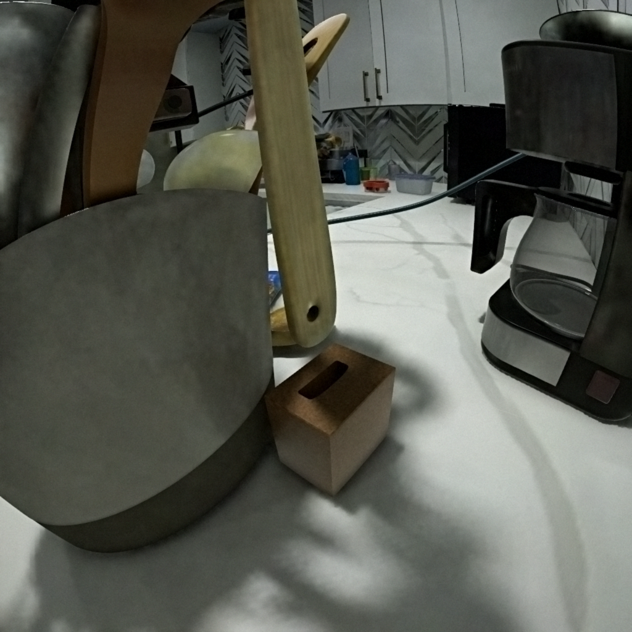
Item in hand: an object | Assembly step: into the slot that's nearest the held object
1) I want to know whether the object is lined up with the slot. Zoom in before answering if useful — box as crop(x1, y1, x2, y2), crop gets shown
crop(220, 120, 560, 460)
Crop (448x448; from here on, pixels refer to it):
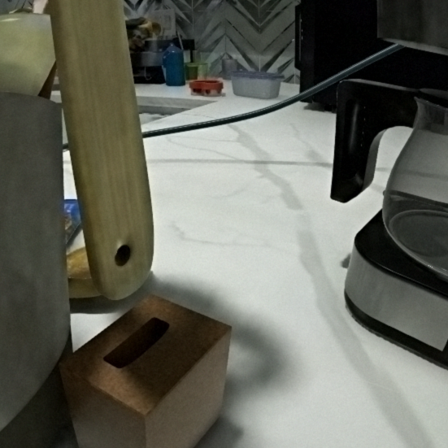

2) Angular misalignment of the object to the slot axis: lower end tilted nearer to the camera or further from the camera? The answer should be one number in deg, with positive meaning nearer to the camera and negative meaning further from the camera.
-3

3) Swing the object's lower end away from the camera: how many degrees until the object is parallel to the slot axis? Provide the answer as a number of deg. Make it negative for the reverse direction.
-3

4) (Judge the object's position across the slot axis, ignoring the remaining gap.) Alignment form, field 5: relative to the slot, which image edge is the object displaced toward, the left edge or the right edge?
Left edge

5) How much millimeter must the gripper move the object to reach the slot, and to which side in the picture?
3 mm to the right

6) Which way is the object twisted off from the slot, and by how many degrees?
Clockwise, 3°

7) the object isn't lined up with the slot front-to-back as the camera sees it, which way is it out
back, away from the camera
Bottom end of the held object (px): (128, 290)
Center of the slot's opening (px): (139, 342)
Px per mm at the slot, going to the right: 2.6
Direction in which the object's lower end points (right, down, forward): [0.09, 0.83, 0.54]
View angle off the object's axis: 53°
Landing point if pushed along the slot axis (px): (131, 335)
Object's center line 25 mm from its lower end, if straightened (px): (124, 228)
